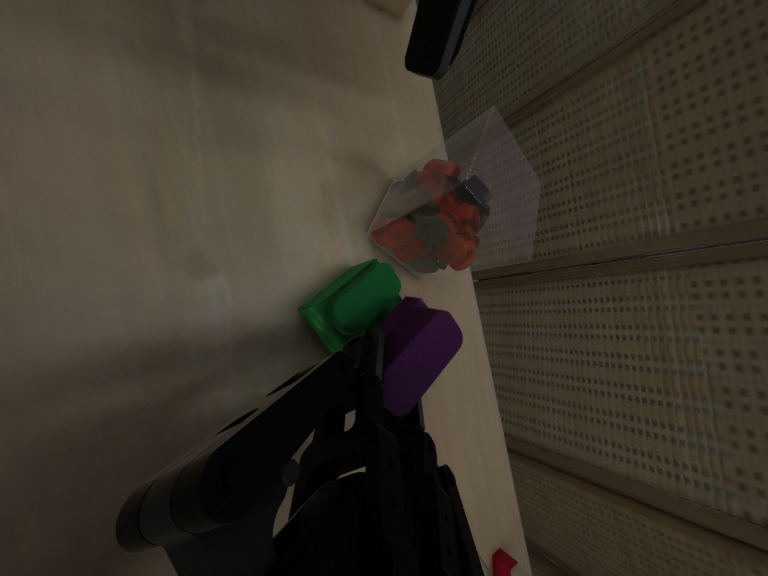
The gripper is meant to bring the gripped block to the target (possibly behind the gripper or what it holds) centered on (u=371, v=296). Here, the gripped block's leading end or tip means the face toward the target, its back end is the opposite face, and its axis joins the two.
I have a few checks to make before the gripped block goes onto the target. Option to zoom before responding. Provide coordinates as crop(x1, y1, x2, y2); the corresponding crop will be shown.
crop(270, 190, 550, 470)
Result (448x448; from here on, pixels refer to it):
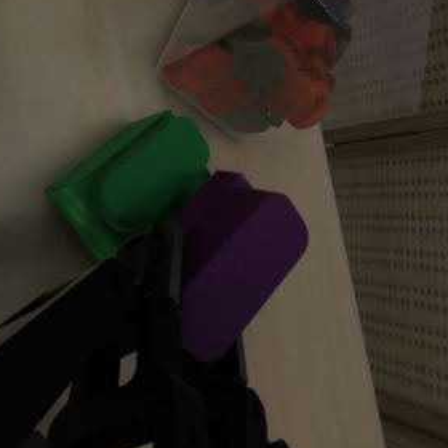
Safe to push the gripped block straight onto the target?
Not yet. Tilt the gripped block's back end 9 deg toward the top of the picture and 8 deg further from the camera, pivoting on its leading end. Roll it 4 deg clockwise, as seen from its back end. Shift the gripped block 31.7 mm toward the top of the picture and 8.1 mm nearer to the camera. Then slide it straight on.
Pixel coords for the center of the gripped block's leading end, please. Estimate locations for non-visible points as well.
(188, 246)
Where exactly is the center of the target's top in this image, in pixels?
(161, 170)
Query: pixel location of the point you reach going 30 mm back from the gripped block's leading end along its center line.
(229, 266)
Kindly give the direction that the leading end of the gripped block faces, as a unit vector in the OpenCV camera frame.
[-0.48, -0.04, 0.88]
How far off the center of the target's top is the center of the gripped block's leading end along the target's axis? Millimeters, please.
8.1 mm
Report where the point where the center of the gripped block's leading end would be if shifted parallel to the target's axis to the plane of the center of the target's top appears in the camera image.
(176, 244)
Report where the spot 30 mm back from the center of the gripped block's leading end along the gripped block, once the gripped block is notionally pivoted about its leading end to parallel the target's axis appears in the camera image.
(238, 252)
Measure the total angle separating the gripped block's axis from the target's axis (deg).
11 deg
